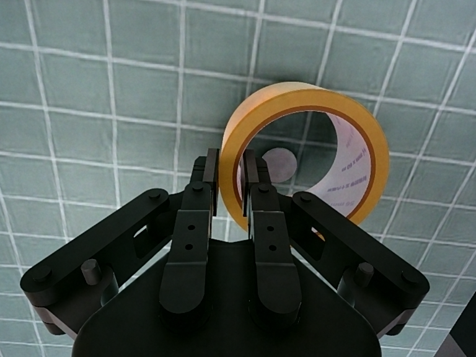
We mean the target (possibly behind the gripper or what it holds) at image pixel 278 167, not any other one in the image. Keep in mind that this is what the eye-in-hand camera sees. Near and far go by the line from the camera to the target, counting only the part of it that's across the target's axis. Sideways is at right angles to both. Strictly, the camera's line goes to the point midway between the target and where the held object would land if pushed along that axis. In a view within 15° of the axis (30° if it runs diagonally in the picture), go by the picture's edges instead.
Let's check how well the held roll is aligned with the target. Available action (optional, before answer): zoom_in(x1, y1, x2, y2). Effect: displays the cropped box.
zoom_in(140, 50, 350, 260)
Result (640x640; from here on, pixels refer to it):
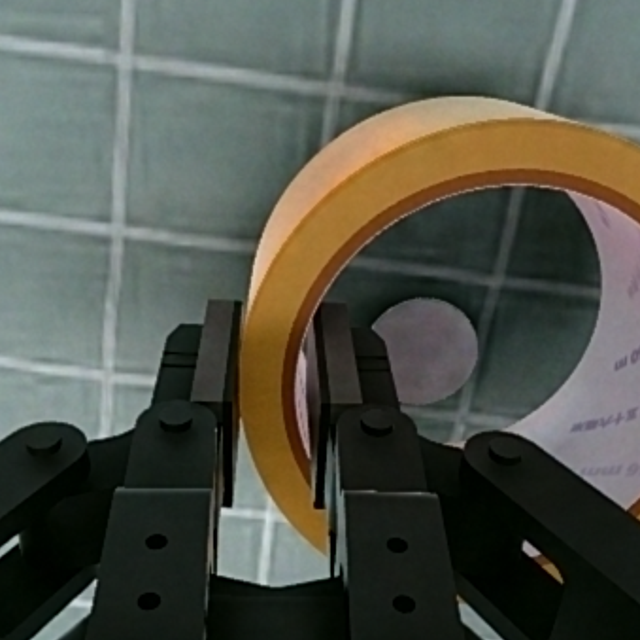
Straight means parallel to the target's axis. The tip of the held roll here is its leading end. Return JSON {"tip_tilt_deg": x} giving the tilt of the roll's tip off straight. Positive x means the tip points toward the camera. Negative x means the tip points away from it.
{"tip_tilt_deg": -4}
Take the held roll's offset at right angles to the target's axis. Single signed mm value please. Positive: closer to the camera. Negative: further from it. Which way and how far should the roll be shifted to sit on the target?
-12
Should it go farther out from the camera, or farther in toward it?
Farther out from the camera, 12 mm.
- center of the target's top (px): [422, 357]
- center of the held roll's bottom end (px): [447, 304]
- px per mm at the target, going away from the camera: 3.6
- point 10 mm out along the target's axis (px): [429, 374]
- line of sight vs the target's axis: 26°
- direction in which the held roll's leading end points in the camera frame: [-0.01, -0.38, 0.92]
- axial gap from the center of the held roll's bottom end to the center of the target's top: 0.003 m
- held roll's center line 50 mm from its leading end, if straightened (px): [495, 399]
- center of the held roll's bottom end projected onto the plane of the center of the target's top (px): [445, 299]
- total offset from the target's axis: 0.016 m
